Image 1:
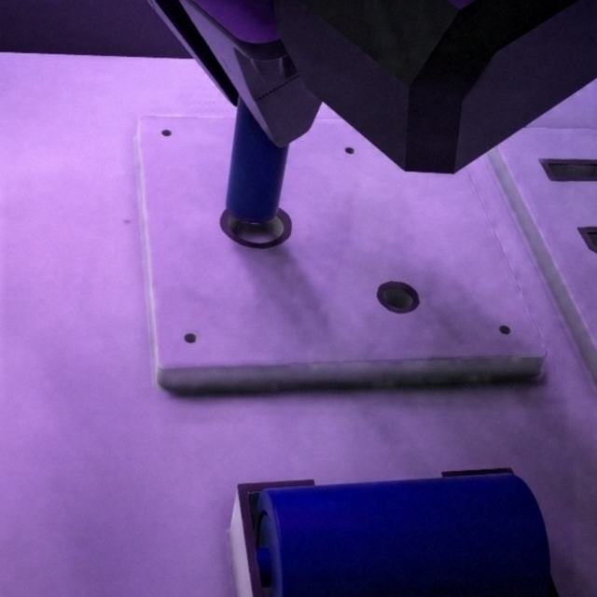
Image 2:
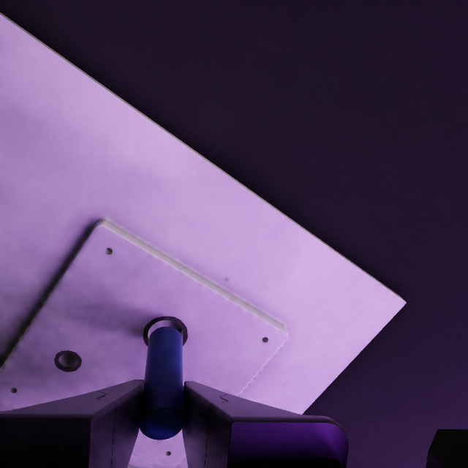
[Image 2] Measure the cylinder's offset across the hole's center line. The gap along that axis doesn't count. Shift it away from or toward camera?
Away

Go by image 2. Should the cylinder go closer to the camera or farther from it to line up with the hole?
Farther
